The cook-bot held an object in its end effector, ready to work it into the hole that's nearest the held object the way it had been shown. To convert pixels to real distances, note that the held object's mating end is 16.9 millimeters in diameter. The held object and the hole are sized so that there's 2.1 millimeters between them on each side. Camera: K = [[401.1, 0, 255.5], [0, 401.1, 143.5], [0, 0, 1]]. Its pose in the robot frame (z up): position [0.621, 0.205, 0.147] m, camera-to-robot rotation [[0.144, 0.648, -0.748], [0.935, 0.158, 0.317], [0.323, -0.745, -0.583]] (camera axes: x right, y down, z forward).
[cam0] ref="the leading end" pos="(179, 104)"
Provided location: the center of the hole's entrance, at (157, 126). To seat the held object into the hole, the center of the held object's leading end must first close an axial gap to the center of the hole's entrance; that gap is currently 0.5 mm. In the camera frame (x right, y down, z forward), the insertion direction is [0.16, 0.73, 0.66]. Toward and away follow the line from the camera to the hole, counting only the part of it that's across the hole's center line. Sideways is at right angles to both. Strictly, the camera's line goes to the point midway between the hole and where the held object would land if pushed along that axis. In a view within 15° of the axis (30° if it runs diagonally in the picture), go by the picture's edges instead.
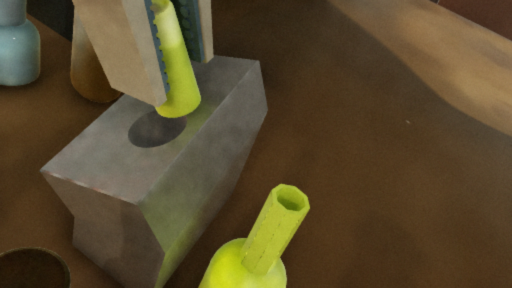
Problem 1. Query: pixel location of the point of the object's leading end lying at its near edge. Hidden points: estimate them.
(184, 116)
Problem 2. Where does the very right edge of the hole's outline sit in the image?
(186, 116)
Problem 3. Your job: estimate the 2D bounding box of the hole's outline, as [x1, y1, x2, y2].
[127, 108, 187, 147]
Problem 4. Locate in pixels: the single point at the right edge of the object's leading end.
(200, 96)
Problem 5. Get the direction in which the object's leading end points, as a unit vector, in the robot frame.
[-0.01, 0.47, -0.88]
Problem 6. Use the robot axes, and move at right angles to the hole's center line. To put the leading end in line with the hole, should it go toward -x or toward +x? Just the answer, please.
+x
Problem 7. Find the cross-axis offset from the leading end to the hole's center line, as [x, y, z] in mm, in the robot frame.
[10.1, -6.9, -3.7]
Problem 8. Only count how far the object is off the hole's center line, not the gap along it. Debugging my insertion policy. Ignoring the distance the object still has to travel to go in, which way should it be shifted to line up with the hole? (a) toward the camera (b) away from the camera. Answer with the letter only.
a
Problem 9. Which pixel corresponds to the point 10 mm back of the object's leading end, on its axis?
(170, 81)
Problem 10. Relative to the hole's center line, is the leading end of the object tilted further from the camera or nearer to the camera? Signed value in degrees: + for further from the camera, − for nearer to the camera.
1
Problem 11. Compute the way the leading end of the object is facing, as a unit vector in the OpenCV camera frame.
[0.16, 0.72, 0.67]
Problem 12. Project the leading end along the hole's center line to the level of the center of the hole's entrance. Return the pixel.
(179, 105)
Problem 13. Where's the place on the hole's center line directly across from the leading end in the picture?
(157, 125)
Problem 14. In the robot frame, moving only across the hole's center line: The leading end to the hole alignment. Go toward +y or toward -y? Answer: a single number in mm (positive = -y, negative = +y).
6.9
